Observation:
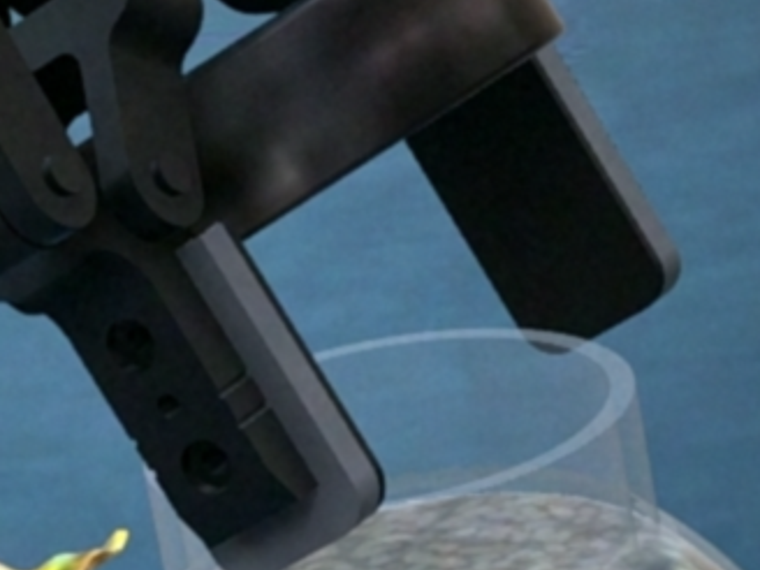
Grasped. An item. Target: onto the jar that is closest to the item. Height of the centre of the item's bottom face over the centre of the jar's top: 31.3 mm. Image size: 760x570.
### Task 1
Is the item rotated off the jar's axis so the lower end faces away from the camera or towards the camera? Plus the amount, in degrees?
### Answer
towards, 17 deg
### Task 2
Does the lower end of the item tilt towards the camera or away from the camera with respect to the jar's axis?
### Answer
towards
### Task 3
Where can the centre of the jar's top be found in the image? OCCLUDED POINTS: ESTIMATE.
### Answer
(387,420)
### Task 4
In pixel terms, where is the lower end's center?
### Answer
(336,180)
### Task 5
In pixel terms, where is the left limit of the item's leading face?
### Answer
(105,327)
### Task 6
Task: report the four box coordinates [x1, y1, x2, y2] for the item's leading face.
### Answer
[106, 31, 568, 327]
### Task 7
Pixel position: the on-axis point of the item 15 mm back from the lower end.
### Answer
(268,74)
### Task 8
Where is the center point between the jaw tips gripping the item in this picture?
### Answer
(484,445)
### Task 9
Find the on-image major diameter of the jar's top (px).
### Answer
498 px
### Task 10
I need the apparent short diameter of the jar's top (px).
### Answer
171 px
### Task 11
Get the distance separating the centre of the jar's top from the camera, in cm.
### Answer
67.3 cm
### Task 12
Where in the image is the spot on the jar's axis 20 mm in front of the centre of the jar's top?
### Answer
(359,266)
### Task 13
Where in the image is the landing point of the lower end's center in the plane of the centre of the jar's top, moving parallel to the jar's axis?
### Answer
(381,421)
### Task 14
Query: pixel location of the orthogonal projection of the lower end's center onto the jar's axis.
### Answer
(342,178)
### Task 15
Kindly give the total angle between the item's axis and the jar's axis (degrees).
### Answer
27 deg
